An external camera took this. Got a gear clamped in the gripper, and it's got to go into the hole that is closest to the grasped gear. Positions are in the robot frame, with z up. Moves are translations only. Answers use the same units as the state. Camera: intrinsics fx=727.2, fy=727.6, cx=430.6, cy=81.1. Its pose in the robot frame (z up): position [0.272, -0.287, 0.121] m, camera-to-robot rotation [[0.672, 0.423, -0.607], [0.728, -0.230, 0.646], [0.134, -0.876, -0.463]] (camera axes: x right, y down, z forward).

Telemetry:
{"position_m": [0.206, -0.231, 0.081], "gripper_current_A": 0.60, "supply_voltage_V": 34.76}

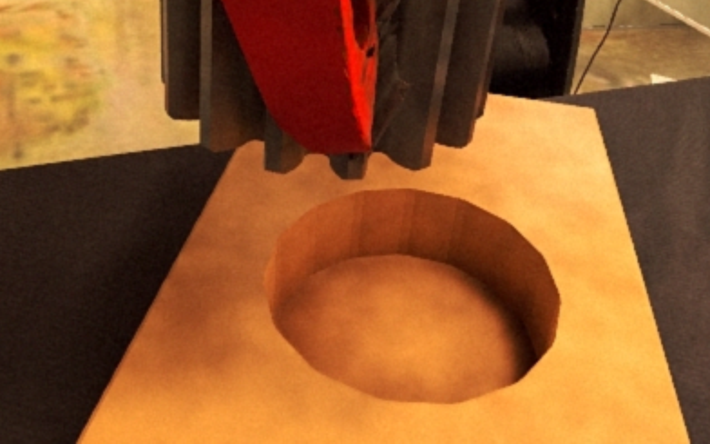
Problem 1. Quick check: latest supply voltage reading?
34.76 V
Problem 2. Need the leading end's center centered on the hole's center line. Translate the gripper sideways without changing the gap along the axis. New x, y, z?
[0.219, -0.222, 0.081]
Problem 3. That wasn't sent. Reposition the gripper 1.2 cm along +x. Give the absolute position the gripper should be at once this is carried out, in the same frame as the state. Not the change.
[0.218, -0.231, 0.081]
